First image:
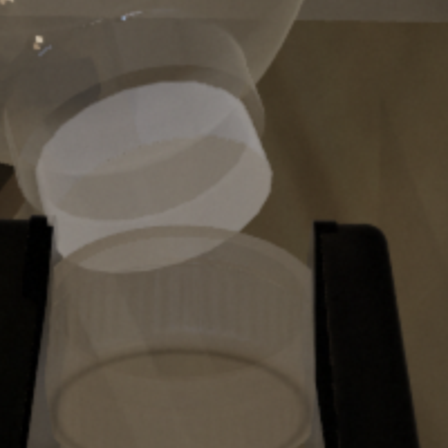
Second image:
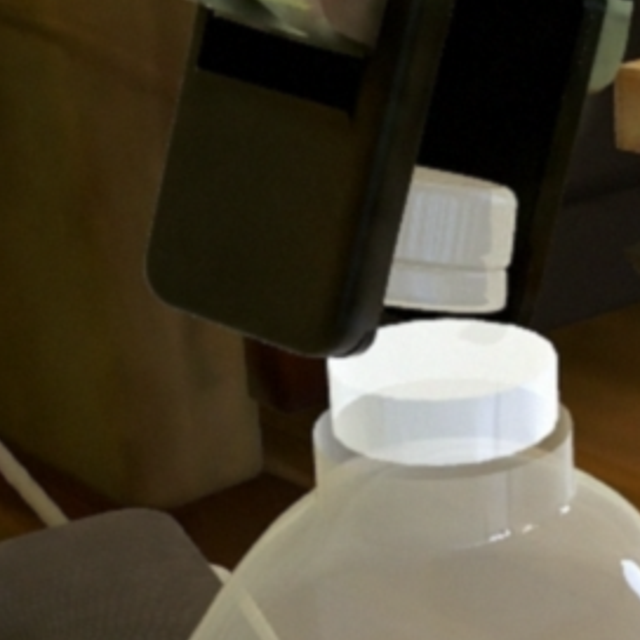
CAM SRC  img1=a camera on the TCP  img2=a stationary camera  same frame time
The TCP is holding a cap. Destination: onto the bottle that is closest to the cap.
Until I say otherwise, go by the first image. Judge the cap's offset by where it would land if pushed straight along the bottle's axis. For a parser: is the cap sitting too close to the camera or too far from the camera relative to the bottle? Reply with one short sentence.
It is too far from the camera.

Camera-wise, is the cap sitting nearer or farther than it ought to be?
farther

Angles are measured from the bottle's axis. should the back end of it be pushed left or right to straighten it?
right

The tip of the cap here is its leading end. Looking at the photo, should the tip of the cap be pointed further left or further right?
It should be pointed further left.

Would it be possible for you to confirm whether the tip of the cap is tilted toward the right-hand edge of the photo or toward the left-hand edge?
It is tilted toward the right-hand edge.

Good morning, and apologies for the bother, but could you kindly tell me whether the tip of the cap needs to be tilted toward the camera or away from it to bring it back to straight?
Toward
